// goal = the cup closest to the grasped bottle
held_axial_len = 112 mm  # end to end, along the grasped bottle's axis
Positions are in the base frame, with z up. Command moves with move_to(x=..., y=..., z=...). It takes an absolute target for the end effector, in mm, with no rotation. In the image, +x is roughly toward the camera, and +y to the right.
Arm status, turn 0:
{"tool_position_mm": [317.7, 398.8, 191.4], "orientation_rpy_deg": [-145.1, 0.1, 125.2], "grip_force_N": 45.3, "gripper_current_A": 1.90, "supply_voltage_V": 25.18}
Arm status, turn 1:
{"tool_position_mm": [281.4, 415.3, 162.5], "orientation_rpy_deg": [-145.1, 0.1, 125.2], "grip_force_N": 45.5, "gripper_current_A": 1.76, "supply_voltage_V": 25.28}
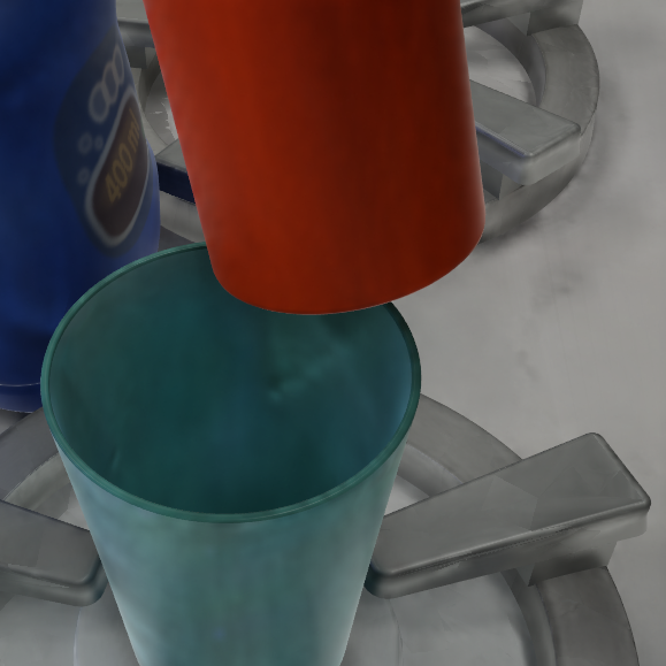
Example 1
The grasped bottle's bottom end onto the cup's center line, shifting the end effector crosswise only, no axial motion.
move_to(x=295.6, y=399.5, z=162.5)
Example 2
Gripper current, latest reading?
1.76 A
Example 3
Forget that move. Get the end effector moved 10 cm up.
move_to(x=281.4, y=415.3, z=262.5)
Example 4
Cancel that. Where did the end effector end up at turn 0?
[317.7, 398.8, 191.4]
